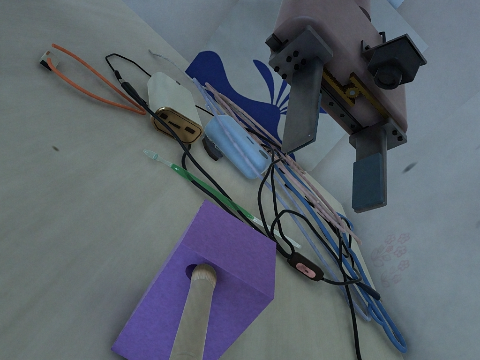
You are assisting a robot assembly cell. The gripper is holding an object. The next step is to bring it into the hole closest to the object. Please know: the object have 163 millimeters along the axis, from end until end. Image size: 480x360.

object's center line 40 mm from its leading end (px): (189, 344)
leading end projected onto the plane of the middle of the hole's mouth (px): (206, 268)
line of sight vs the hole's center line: 41°
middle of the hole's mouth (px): (197, 274)
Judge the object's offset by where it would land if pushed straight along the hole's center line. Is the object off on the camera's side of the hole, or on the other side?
the camera's side
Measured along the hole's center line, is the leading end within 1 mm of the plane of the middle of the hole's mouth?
yes
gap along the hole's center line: 1 mm
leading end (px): (205, 270)
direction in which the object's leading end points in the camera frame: [0.01, -0.25, 0.97]
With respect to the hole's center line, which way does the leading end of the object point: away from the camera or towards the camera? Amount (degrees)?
away, 9°
